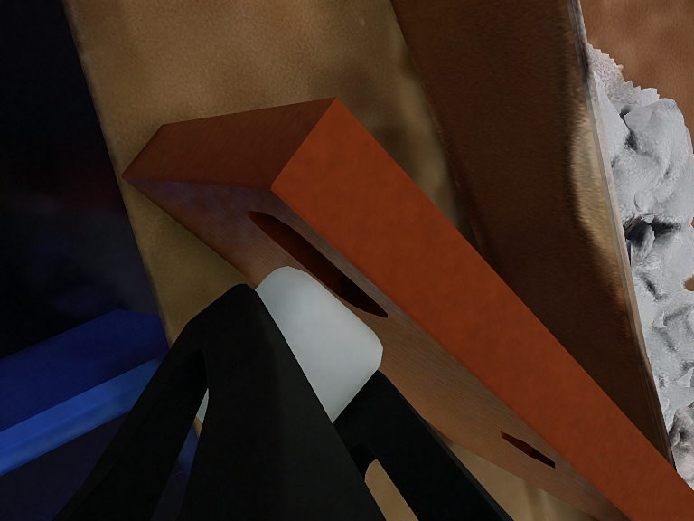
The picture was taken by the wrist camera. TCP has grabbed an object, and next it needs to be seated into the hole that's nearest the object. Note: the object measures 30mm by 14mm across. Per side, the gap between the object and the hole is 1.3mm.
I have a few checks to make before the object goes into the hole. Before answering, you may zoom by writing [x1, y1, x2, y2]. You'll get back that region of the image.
[200, 80, 520, 400]
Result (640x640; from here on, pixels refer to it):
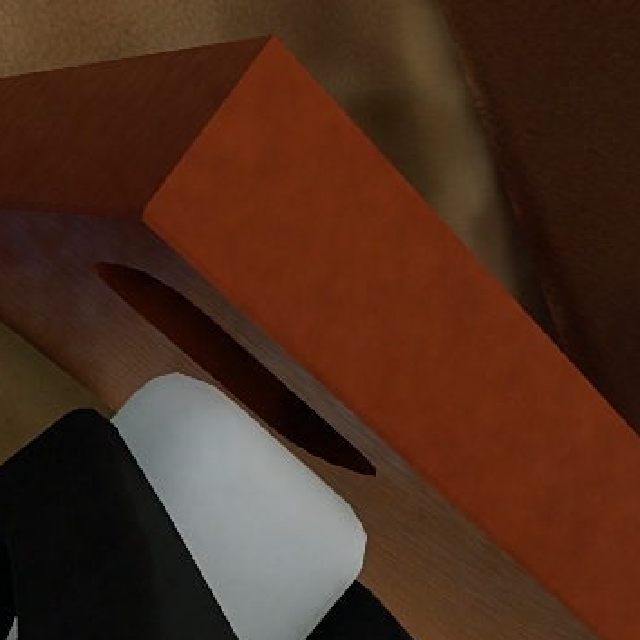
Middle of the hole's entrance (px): [238, 373]
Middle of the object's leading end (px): [285, 448]
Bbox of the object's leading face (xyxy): [185, 361, 375, 526]
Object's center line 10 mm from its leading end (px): [213, 532]
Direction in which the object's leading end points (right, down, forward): [0.65, -0.76, 0.08]
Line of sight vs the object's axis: 88.9°
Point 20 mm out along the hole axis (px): [112, 556]
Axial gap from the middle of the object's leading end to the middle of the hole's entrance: 0.33 cm
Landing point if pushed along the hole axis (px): [305, 418]
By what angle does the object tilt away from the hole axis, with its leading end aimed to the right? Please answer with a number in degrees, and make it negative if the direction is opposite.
6.1
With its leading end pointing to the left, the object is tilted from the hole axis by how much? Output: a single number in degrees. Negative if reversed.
-6.1
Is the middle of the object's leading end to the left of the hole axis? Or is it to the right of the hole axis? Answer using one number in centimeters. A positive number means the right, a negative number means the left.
0.73
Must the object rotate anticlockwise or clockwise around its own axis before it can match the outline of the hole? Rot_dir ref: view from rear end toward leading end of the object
Anticlockwise
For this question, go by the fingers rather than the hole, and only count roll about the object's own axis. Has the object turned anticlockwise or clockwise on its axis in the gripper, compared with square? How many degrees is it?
Clockwise, 16.6°
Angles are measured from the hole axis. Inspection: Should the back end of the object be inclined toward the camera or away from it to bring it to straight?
The back end should be inclined 9.3° toward the camera.
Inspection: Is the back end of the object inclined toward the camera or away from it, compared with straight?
The back end is inclined 9.3° away from the camera.
